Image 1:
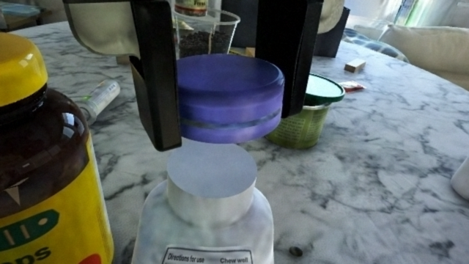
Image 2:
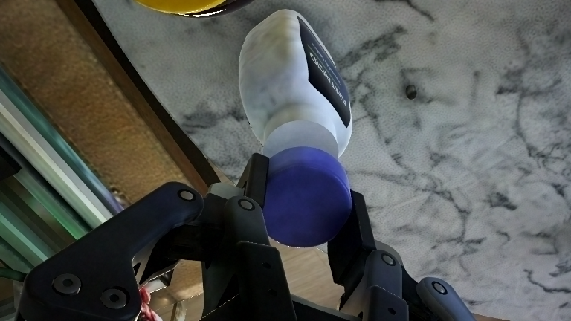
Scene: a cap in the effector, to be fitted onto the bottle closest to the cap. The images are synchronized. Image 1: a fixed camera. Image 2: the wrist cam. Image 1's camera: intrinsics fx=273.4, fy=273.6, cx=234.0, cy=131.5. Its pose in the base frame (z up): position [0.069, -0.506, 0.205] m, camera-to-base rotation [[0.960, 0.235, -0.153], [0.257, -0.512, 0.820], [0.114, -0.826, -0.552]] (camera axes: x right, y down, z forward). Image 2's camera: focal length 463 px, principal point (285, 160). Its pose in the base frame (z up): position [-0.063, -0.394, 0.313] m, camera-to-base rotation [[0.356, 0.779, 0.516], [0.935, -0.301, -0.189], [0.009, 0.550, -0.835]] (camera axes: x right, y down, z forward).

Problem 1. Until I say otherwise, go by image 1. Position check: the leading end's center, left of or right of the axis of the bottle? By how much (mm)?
right, 1.3 mm
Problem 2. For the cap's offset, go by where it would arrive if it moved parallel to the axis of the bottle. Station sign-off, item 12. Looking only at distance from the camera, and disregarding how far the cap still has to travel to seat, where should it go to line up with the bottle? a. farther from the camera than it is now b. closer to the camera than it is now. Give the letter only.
a
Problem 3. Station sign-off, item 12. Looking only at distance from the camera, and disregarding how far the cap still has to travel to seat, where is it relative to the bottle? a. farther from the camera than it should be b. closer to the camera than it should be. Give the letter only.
b
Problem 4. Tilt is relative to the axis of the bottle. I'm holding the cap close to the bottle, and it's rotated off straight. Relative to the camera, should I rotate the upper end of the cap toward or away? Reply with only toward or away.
toward
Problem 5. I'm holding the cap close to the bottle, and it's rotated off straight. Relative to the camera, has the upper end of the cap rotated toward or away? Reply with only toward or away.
away
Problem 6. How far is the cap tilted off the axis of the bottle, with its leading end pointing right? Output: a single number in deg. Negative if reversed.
+6
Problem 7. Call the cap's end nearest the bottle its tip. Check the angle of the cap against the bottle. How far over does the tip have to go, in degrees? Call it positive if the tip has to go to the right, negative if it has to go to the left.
-6°
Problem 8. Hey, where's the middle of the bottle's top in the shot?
(212, 164)
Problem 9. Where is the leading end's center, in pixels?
(221, 112)
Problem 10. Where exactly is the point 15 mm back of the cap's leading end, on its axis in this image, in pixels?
(221, 69)
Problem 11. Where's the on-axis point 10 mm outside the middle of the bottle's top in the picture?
(214, 143)
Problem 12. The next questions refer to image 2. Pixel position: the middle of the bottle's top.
(300, 154)
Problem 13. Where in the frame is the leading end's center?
(302, 189)
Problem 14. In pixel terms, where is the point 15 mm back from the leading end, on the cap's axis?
(303, 208)
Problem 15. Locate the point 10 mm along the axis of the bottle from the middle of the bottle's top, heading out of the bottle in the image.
(301, 166)
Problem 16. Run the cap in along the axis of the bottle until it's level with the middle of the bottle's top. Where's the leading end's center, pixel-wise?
(300, 157)
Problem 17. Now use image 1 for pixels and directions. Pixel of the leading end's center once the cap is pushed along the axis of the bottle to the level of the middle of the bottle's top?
(216, 166)
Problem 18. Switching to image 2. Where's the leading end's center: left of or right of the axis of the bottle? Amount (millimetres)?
left, 0.5 mm
